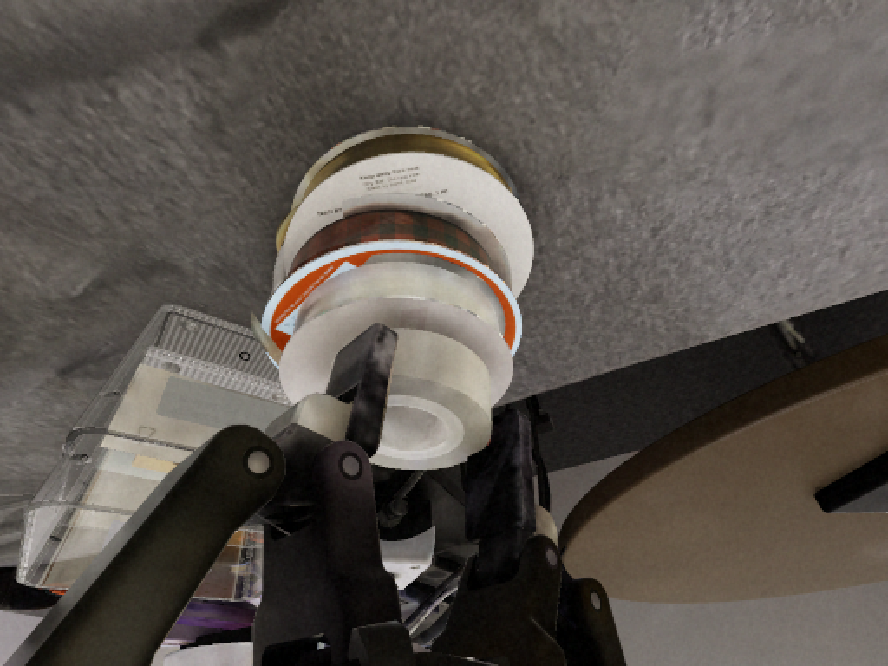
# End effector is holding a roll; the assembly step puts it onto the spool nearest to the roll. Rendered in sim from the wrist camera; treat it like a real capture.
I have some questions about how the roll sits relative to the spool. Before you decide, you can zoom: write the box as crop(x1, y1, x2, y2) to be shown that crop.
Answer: crop(230, 140, 680, 590)
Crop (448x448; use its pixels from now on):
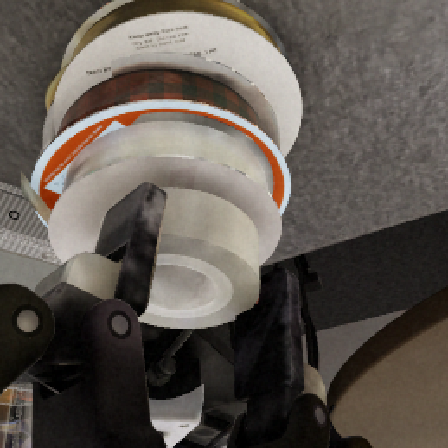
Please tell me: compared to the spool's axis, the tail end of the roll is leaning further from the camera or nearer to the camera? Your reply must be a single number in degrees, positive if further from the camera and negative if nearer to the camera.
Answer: -1.5
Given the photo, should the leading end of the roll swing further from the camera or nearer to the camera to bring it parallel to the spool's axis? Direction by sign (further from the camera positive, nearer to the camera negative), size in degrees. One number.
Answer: -1.5
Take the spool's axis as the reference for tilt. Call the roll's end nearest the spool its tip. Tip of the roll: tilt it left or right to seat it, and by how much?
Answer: Left by 7.6°
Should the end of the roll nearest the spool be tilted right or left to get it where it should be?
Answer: left
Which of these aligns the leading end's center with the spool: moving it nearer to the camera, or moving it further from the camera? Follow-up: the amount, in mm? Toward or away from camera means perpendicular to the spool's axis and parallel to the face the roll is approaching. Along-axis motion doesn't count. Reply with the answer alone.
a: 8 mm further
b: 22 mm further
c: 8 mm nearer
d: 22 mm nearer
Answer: a
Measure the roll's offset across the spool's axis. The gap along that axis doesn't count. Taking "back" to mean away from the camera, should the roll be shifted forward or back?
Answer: back
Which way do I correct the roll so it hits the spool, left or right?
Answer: left
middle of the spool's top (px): (167, 239)
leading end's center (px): (180, 241)
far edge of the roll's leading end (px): (180, 284)
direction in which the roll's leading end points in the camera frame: [0.06, -0.73, 0.68]
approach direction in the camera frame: [-0.07, -0.75, 0.66]
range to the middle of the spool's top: 17.3 cm
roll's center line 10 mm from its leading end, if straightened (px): (181, 266)
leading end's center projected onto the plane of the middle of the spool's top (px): (180, 225)
